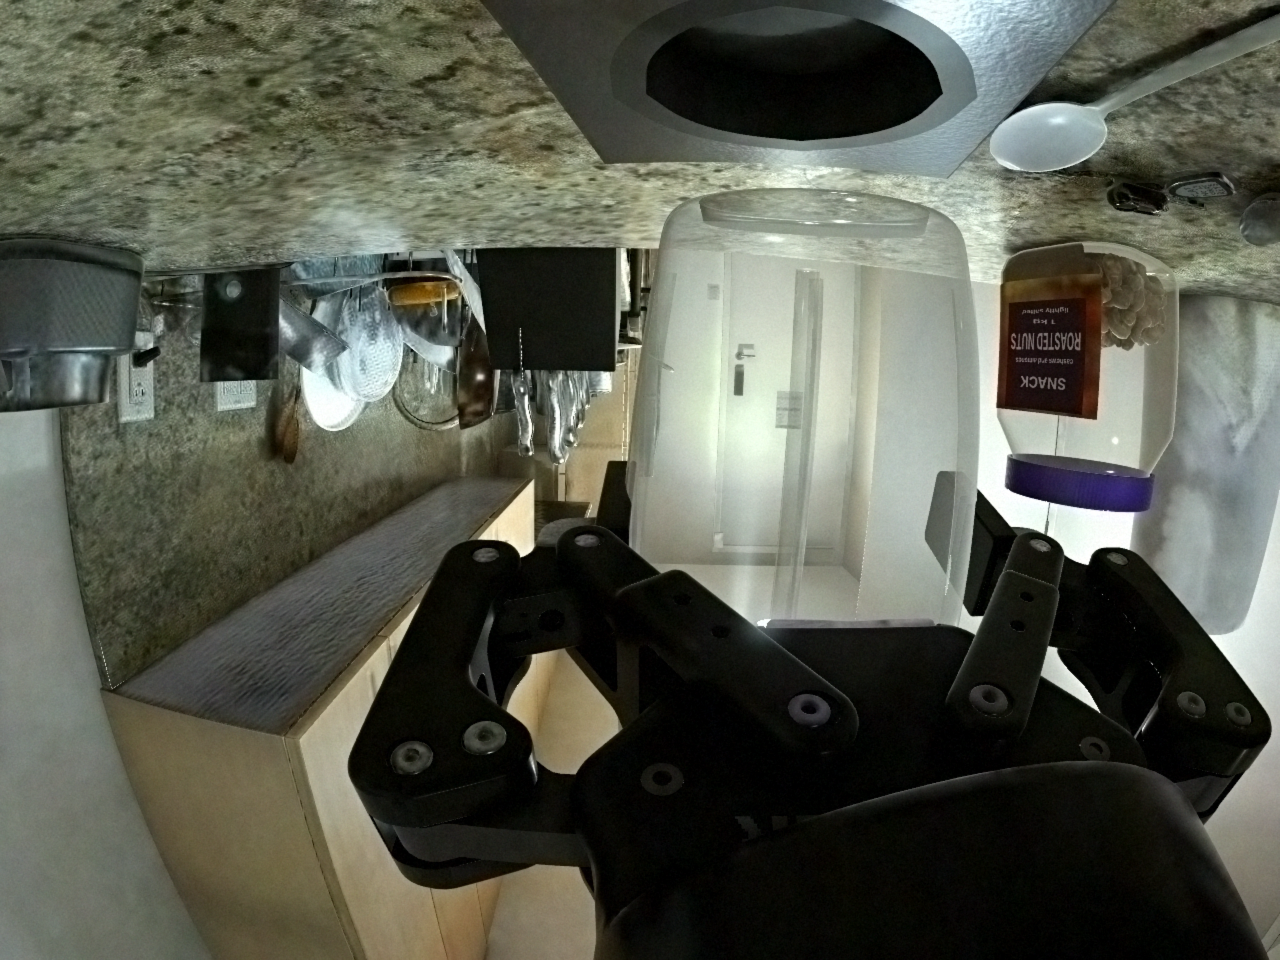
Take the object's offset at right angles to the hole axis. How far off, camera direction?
13.7 mm too close to the camera.
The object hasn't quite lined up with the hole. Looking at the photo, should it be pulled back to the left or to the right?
It should be pulled back to the left.
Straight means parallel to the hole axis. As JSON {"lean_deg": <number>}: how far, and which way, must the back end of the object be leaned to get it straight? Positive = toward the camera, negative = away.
{"lean_deg": 8}
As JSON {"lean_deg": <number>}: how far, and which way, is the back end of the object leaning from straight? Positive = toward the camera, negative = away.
{"lean_deg": -8}
